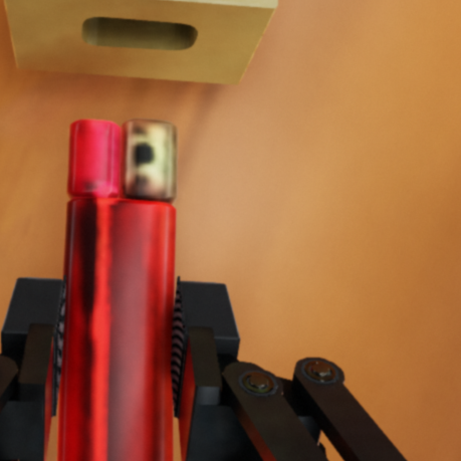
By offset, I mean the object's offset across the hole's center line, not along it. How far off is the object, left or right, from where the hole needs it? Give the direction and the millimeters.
2 mm left
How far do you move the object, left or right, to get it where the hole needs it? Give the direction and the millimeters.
2 mm right
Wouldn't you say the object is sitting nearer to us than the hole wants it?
No
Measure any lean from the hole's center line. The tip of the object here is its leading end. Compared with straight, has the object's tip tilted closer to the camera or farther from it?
Closer to the camera.
